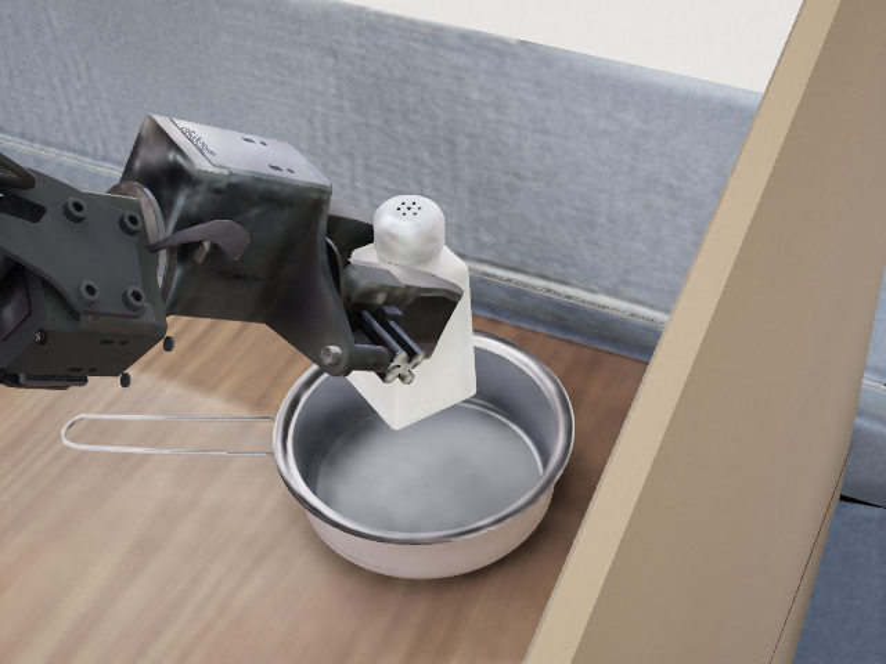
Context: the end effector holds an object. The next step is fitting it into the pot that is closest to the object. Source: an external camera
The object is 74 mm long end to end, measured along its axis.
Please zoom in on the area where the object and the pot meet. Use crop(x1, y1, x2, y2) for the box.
crop(70, 124, 610, 664)
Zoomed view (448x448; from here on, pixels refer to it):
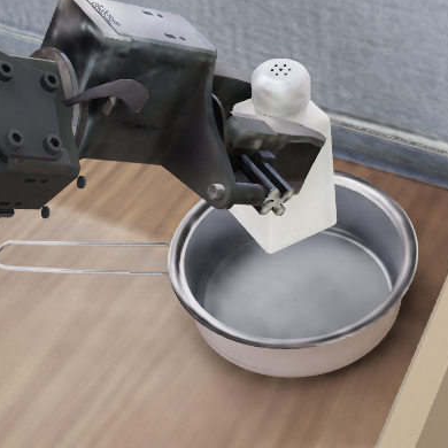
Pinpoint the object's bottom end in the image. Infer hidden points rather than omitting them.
(281, 216)
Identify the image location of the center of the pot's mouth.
(292, 249)
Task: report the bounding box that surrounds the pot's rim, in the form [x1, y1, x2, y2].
[177, 172, 408, 339]
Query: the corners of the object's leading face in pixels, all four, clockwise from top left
(225, 208), (293, 179), (338, 225), (268, 257)
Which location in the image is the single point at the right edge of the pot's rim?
(407, 237)
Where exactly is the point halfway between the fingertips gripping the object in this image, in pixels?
(292, 138)
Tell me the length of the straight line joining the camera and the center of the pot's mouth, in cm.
43.6 cm
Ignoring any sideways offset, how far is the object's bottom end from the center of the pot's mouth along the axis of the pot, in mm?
4 mm
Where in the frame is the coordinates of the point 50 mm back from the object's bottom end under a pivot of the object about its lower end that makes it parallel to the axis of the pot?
(272, 123)
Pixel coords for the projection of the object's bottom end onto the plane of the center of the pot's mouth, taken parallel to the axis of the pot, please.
(282, 223)
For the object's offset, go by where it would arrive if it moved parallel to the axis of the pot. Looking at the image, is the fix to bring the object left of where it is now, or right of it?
The fix is to bring it right.
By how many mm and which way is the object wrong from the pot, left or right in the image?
3 mm left
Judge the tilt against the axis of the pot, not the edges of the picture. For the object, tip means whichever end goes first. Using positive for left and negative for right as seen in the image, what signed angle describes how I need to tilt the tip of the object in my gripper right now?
-4°
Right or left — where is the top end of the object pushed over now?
It is pushed over to the right.
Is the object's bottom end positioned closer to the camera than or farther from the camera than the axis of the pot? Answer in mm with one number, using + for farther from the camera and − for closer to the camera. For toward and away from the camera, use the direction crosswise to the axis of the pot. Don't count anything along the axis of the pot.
16
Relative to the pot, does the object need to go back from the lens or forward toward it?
Forward toward the lens, 16 mm.
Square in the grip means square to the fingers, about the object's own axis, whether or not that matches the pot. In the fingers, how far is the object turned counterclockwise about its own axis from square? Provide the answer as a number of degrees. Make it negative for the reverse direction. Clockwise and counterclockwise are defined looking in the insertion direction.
0
